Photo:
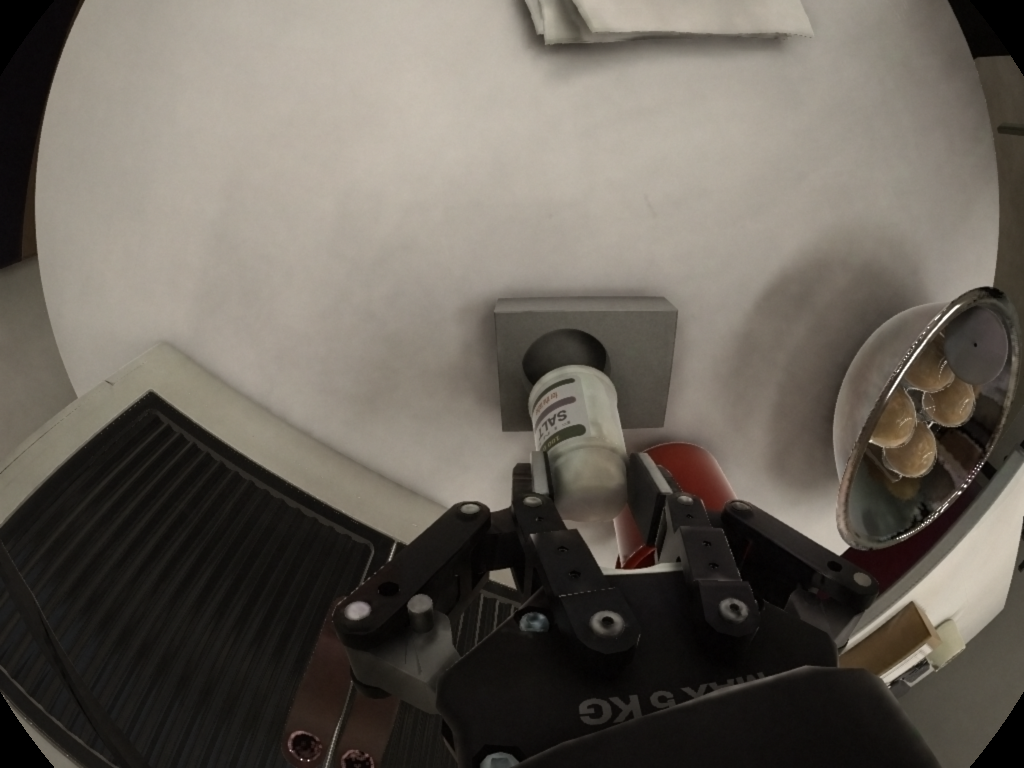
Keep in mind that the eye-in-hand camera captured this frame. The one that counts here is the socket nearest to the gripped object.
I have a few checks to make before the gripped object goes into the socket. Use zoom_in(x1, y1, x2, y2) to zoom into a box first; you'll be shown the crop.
zoom_in(450, 280, 730, 560)
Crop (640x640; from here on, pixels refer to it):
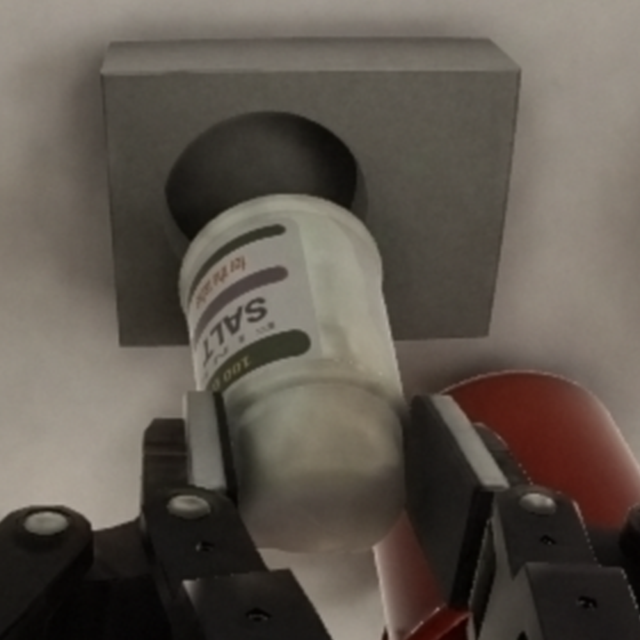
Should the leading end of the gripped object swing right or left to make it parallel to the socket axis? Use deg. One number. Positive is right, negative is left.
1
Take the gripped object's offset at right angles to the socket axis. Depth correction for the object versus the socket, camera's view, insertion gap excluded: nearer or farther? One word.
nearer
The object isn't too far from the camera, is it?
Yes, it is.
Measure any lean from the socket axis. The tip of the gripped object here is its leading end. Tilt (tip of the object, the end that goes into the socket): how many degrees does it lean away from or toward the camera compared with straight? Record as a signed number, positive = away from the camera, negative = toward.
-8°
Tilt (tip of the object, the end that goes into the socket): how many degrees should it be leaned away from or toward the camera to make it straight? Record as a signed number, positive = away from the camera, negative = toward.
8°
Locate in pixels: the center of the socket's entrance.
[265, 209]
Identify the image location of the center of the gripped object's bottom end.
[280, 277]
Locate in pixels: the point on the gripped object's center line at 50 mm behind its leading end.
[312, 445]
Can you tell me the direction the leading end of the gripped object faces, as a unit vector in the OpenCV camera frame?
[-0.01, -0.57, 0.82]
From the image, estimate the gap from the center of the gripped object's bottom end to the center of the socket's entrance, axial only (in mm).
6.0 mm
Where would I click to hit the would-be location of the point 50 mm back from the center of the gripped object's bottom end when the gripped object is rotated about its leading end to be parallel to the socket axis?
[302, 417]
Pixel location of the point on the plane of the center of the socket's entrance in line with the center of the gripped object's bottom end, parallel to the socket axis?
[277, 264]
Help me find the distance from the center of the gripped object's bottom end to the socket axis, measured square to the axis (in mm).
14.1 mm
